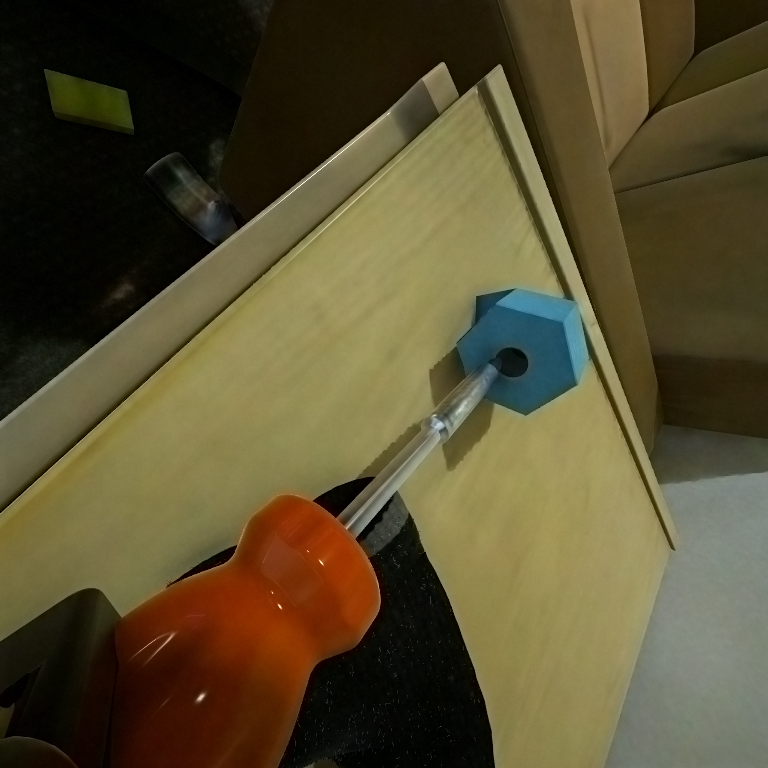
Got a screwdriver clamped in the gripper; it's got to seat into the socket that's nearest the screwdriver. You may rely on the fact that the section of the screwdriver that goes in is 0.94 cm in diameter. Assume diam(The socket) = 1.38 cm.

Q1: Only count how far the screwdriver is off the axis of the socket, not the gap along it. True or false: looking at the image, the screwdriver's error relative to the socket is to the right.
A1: False
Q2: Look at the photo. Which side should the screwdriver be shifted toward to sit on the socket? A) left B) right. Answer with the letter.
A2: B
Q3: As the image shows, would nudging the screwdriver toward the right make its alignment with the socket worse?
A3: No
